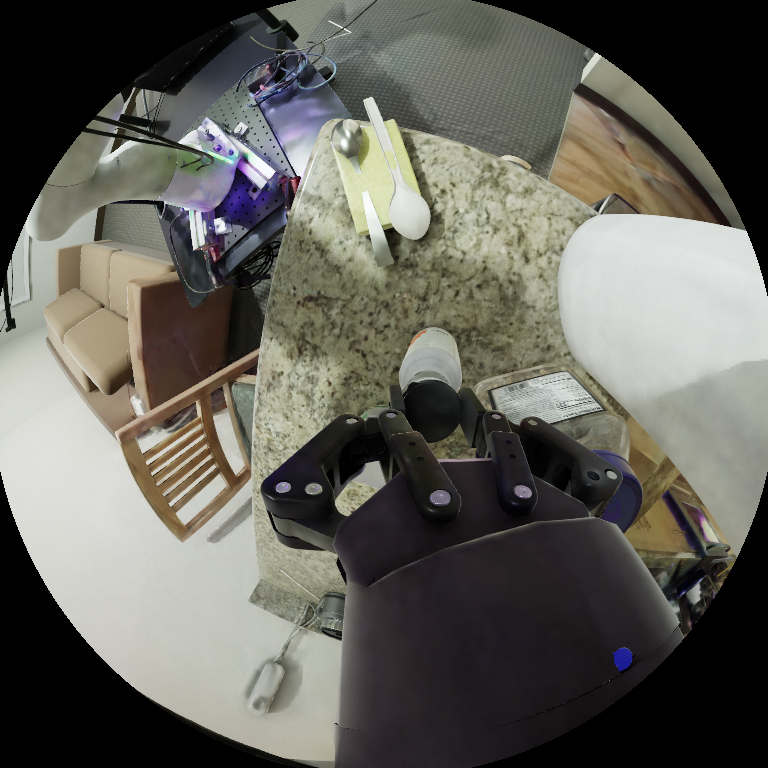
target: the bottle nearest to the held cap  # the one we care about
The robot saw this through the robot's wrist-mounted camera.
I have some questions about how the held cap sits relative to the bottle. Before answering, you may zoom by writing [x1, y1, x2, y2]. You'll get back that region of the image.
[370, 360, 470, 460]
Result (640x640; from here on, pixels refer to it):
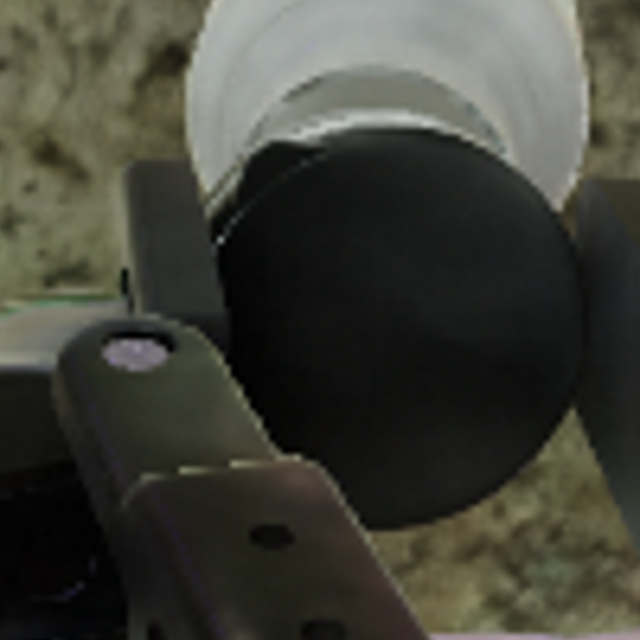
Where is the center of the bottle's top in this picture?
(374, 200)
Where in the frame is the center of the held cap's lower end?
(367, 303)
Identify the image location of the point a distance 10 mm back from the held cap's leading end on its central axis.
(382, 328)
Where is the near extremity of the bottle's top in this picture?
(391, 65)
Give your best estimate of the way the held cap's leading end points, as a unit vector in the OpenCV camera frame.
[0.01, -0.16, 0.99]
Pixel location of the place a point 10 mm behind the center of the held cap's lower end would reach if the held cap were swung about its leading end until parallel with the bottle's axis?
(360, 352)
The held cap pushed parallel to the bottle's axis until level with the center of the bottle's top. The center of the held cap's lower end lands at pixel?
(377, 223)
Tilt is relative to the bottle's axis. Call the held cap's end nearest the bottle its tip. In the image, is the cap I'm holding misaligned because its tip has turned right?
No
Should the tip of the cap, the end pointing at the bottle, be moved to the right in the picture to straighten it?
Yes
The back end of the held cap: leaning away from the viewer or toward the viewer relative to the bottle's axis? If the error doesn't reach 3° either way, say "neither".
toward
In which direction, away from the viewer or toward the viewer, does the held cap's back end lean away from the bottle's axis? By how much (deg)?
toward, 16°
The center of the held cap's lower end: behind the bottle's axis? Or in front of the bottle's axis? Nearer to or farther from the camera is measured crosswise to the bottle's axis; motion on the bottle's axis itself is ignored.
behind
